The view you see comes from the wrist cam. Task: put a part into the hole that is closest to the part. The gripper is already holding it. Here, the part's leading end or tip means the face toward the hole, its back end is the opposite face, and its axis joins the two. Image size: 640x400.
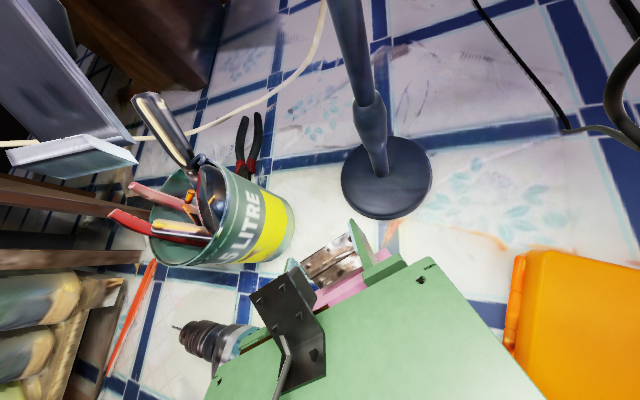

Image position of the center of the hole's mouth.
(349, 278)
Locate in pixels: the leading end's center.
(346, 274)
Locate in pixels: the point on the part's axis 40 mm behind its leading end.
(325, 245)
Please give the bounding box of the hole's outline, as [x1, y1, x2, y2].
[322, 260, 378, 295]
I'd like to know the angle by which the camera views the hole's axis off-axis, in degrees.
61 deg
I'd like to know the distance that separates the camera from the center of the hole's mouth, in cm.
23.5 cm
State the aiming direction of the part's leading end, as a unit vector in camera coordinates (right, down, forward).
[0.58, 0.81, 0.09]
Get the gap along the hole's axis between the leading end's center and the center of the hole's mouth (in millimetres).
10 mm
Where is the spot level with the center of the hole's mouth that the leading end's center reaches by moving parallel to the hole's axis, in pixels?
(351, 281)
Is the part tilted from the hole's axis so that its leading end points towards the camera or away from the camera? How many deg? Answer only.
towards, 1 deg
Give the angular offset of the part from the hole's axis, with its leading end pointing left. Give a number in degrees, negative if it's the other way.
+1
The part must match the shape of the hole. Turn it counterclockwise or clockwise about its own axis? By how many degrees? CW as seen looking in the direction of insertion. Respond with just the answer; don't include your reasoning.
counterclockwise, 4 deg
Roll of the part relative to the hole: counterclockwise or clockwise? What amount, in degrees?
clockwise, 4 deg
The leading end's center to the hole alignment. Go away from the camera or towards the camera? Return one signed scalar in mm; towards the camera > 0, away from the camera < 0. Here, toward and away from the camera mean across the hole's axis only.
-8
